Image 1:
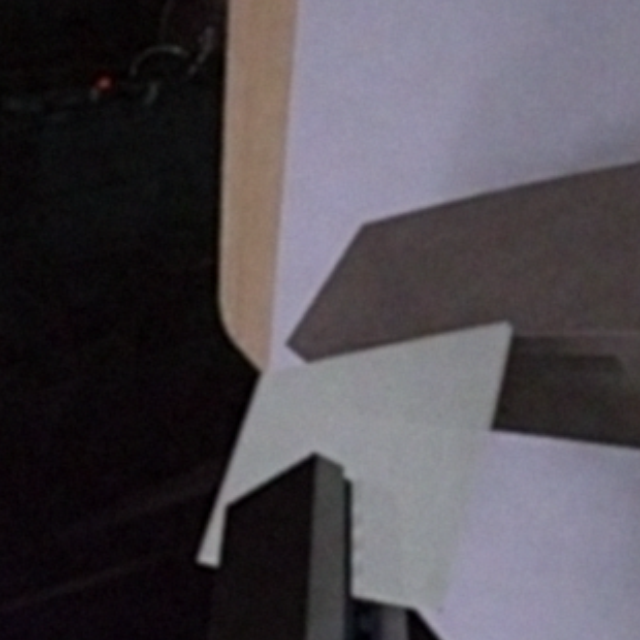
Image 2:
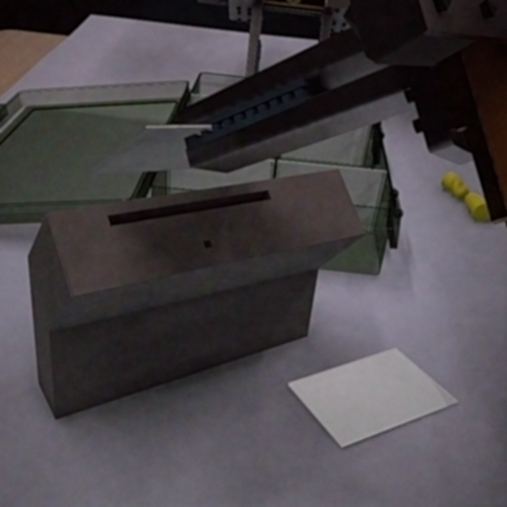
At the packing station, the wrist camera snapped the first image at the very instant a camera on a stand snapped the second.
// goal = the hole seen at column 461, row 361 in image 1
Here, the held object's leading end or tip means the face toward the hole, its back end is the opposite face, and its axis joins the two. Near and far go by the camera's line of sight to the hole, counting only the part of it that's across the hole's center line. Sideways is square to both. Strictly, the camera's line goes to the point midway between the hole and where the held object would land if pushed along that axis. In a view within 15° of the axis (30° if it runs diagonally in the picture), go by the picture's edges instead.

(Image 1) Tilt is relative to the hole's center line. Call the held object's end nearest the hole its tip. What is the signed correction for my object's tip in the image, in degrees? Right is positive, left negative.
13°
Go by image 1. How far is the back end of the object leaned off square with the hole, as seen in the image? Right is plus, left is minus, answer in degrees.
13°
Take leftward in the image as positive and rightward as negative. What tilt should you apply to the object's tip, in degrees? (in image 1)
-13°
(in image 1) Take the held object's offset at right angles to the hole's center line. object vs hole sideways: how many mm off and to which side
15.2 mm, left
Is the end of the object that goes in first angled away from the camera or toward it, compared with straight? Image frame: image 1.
away
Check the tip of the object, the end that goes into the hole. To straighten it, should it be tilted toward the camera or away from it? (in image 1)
Toward the camera
